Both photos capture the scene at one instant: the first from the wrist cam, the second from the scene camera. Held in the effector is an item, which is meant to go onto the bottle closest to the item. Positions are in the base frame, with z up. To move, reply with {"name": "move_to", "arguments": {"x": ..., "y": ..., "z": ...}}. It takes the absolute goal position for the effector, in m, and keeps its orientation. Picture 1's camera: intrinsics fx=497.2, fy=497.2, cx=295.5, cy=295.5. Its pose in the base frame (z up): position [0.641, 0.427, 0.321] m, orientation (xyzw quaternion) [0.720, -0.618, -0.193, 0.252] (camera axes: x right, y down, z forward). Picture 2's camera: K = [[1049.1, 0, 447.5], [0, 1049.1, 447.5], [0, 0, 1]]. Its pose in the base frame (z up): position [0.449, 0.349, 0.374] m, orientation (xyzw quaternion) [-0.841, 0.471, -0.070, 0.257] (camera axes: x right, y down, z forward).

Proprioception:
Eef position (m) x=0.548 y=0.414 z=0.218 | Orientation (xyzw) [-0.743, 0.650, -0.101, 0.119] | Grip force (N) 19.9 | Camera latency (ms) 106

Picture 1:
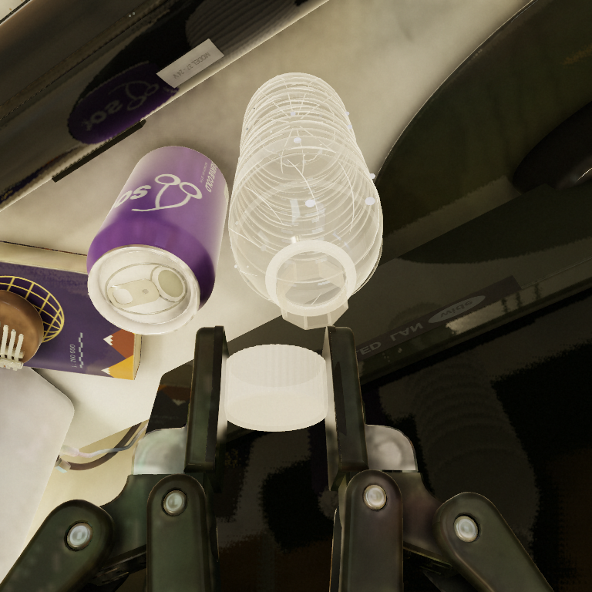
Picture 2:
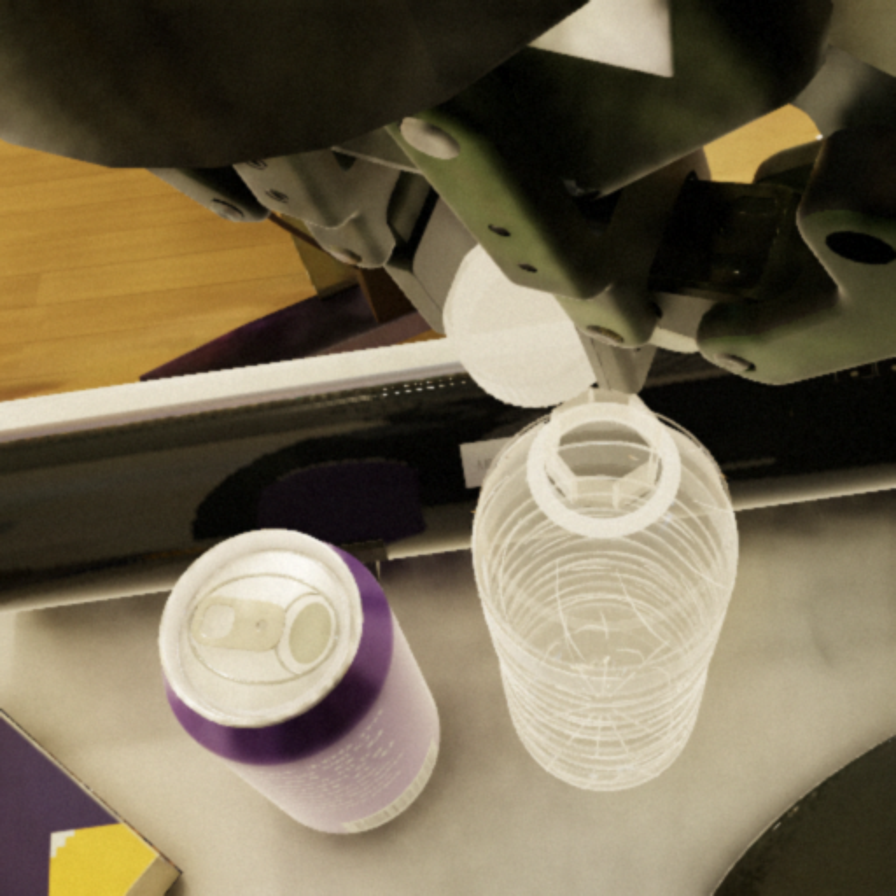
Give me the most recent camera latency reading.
106 ms

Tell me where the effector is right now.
x=0.548 y=0.414 z=0.218

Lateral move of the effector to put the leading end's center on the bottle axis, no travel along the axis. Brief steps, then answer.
Now at x=0.548 y=0.414 z=0.218
Move by x=0.002 y=-0.012 z=0.000
x: 0.548 + 0.002 = 0.550
y: 0.414 - 0.012 = 0.402
z: 0.218 + 0.000 = 0.218
Answer: {"name": "move_to", "arguments": {"x": 0.550, "y": 0.402, "z": 0.218}}

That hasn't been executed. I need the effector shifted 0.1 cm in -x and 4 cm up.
{"name": "move_to", "arguments": {"x": 0.547, "y": 0.414, "z": 0.258}}
